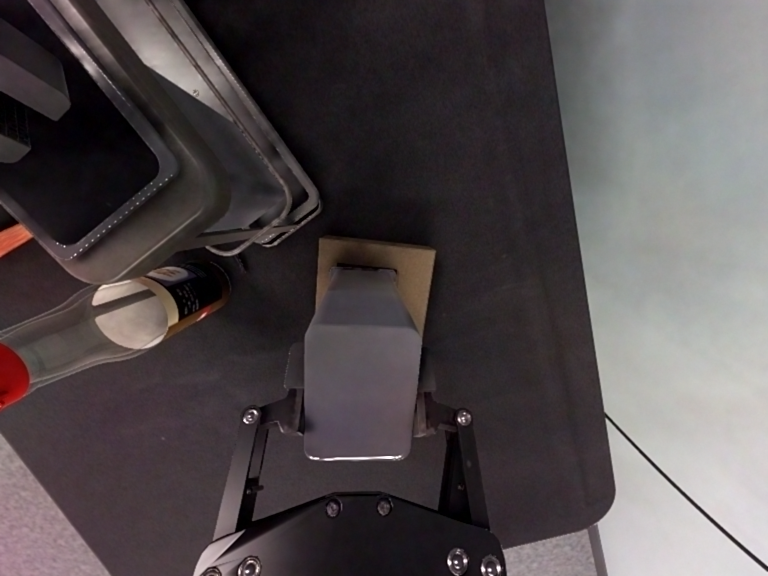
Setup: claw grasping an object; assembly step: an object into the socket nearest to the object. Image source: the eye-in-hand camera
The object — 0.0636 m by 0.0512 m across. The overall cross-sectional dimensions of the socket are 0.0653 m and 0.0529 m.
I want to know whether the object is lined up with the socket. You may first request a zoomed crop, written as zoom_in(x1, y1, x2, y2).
zoom_in(210, 190, 470, 450)
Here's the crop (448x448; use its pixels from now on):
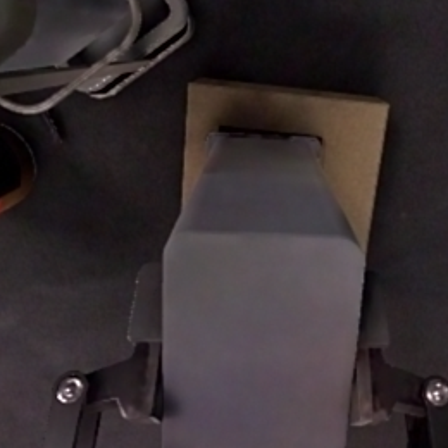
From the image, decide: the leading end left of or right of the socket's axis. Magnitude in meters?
0.0005 m left
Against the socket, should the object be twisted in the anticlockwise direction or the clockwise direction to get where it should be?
clockwise
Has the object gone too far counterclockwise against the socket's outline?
Yes
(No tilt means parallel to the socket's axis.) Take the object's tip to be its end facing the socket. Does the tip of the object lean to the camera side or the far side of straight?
It leans to the far side, by 2°.
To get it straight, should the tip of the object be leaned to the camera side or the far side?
Lean it 2° to the camera side.
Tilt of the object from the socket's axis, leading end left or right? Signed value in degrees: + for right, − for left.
-3
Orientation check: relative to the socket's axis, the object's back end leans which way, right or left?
Right
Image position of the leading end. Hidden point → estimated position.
[260, 202]
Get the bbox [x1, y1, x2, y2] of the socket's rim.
[201, 124, 327, 269]
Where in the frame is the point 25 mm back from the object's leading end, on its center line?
[260, 220]
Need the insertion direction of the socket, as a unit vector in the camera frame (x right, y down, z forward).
[-0.01, -0.25, 0.97]
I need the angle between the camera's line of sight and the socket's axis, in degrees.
18
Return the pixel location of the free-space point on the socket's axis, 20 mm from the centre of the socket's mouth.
[259, 214]
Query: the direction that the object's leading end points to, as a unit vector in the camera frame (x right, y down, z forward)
[-0.08, -0.22, 0.97]
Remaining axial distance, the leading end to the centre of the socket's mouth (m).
Can't tell exactly from this far: roughly 0.0000 to 0.0080 m. A closer look would settle it.
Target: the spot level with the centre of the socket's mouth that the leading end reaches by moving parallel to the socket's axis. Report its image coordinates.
[261, 200]
